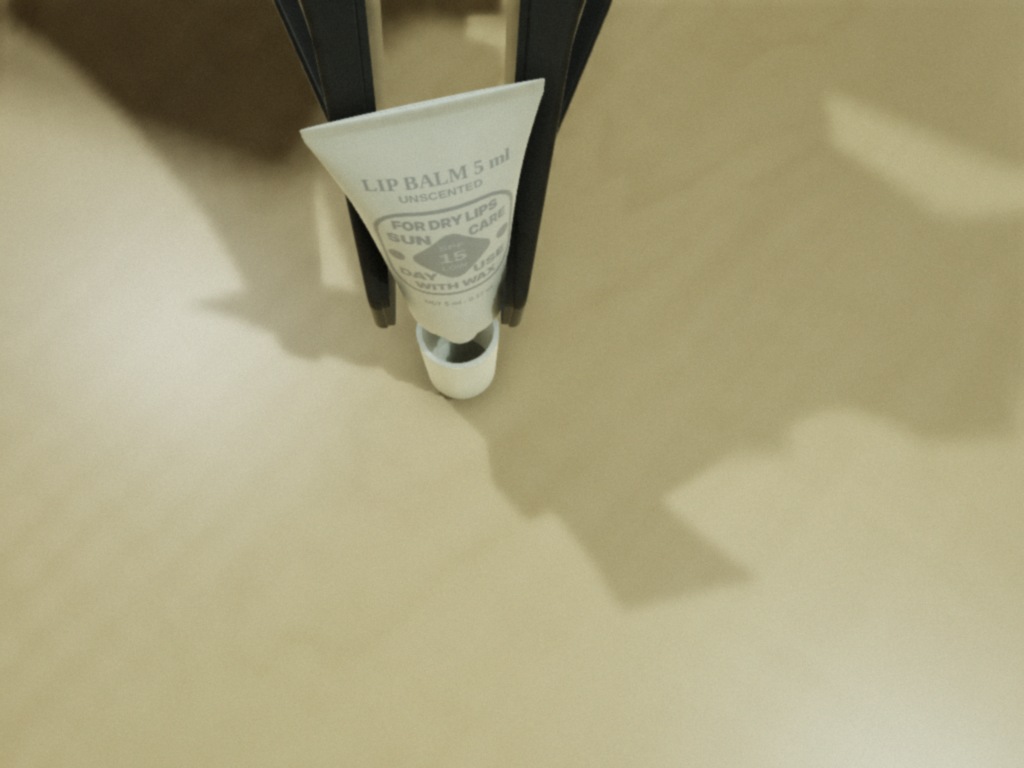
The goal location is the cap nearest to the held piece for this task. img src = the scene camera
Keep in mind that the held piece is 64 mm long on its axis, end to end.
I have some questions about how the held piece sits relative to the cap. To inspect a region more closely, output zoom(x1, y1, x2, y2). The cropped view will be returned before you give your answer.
zoom(320, 190, 540, 410)
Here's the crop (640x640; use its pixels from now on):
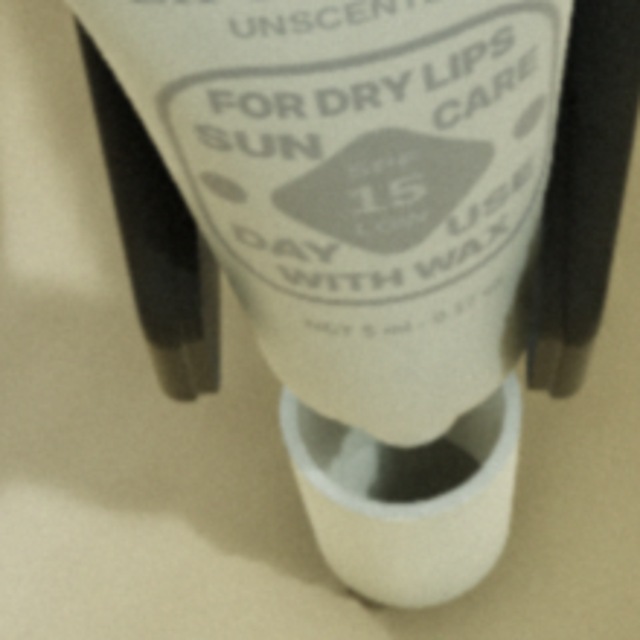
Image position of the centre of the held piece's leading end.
(407, 397)
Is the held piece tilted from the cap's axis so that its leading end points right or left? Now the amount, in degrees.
right, 1 degree
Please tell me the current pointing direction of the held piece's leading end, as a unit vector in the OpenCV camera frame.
[-0.01, 0.28, 0.96]
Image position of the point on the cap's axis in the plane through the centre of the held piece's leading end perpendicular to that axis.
(400, 401)
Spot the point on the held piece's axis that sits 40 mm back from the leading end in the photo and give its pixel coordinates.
(359, 85)
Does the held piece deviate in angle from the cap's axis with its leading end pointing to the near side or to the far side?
far side
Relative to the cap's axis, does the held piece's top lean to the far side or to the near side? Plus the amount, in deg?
near side, 4 degrees
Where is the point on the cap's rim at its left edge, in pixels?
(297, 419)
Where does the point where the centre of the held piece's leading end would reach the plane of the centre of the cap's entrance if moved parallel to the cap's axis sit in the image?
(408, 403)
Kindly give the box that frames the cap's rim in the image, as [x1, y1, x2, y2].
[298, 315, 503, 502]
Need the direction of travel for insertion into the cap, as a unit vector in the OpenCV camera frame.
[-0.01, 0.35, 0.94]
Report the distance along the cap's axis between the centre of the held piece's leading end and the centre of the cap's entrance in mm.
0.9 mm
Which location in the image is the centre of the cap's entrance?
(401, 407)
